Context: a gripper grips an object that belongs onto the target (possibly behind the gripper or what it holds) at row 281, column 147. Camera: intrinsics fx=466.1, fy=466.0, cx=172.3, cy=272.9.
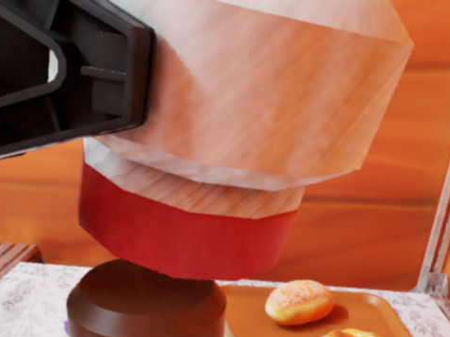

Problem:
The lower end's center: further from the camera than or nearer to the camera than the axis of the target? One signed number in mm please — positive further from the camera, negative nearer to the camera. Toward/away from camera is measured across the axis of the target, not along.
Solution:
2.4

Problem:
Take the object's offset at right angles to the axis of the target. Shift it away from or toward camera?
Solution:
Toward

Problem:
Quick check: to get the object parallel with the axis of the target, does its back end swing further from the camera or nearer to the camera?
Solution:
further

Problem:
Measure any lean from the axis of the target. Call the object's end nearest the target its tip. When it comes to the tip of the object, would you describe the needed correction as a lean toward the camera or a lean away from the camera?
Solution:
Toward

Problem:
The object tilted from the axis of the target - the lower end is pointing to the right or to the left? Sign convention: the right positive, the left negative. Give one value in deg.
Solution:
-11

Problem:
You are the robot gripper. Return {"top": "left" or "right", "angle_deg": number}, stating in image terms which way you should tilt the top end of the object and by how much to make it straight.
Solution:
{"top": "left", "angle_deg": 11}

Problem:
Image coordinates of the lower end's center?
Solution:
(181, 221)

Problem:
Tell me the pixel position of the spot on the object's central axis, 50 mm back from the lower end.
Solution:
(229, 20)

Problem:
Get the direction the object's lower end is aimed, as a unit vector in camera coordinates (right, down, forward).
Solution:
[-0.20, 0.82, 0.53]

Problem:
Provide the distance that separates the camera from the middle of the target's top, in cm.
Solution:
13.4 cm

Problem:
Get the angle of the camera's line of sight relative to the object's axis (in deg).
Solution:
64°

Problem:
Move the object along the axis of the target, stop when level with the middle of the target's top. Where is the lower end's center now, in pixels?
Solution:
(179, 278)

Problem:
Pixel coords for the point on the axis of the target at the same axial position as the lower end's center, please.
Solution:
(146, 224)

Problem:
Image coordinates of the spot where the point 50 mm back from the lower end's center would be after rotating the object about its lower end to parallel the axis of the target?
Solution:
(186, 15)

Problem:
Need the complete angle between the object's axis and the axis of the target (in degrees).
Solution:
13°
